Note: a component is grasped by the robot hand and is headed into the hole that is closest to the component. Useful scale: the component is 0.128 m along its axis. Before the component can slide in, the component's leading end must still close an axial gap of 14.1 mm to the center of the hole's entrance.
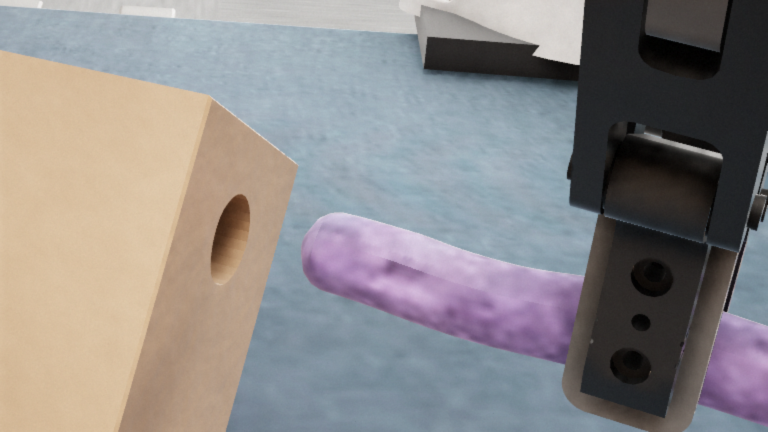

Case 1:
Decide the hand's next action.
Swing the component's tail end 4° up in the image, pivoting on its leading end. Shift the component 3 mm down in the image. Then push it straight in.
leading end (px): (306, 242)
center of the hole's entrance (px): (230, 240)
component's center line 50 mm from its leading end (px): (567, 325)
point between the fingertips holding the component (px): (648, 343)
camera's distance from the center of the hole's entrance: 27.6 cm
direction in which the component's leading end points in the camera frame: [-0.91, -0.28, 0.29]
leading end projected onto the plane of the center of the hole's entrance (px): (235, 225)
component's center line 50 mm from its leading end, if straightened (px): (574, 306)
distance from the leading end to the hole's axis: 3 mm
